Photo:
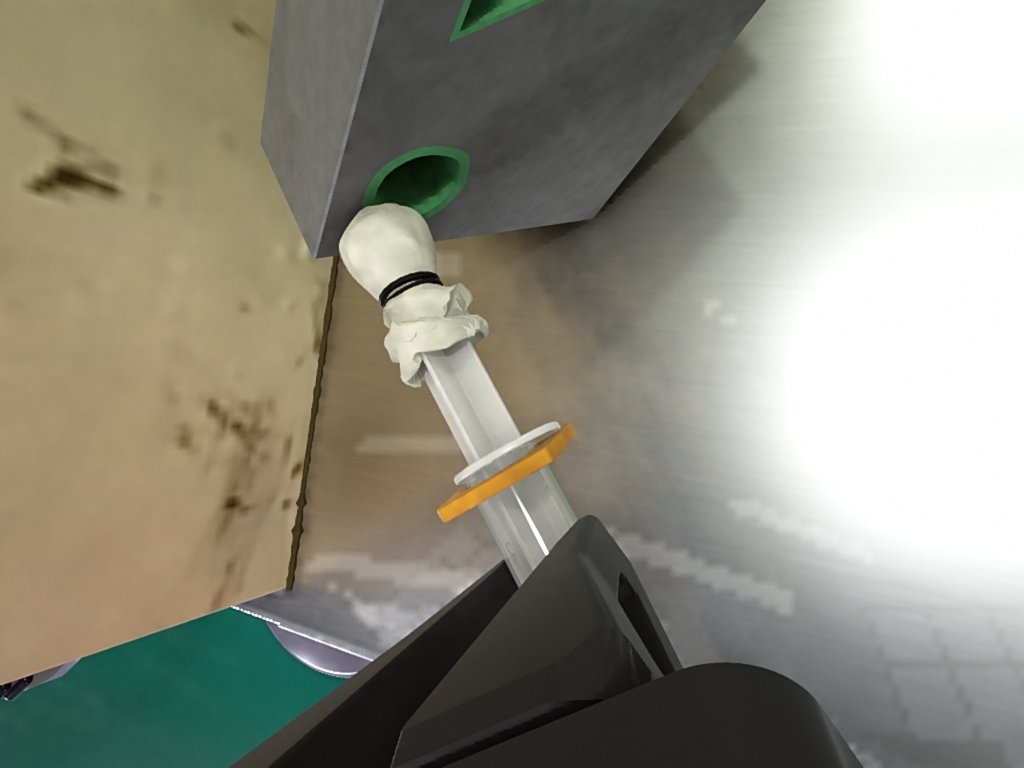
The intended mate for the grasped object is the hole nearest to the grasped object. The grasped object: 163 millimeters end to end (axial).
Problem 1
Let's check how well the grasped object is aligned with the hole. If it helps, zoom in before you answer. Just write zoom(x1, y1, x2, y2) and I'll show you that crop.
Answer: zoom(60, 130, 550, 620)
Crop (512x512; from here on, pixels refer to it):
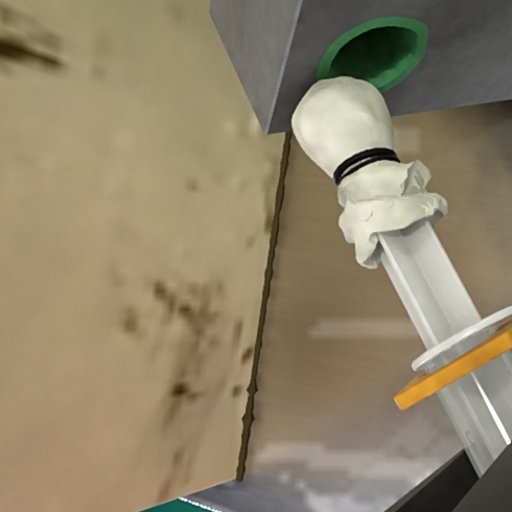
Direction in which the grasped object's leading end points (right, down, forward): [-0.47, -0.86, 0.19]
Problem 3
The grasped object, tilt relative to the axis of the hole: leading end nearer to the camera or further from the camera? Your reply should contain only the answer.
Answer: Nearer
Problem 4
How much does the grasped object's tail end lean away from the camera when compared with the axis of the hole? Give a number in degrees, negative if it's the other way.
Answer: 3
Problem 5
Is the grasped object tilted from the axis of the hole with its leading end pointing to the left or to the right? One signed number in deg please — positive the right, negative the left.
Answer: -1
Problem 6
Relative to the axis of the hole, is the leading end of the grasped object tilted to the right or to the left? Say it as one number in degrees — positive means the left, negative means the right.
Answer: 1
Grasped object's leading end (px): (327, 90)
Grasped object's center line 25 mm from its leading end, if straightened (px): (376, 190)
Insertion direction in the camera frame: [-0.45, -0.86, 0.24]
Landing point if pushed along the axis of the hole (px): (324, 84)
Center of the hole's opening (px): (374, 60)
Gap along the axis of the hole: 1.6 mm
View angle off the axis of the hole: 56 degrees
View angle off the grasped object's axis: 59 degrees
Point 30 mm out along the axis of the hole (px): (436, 178)
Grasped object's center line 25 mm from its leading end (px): (380, 190)
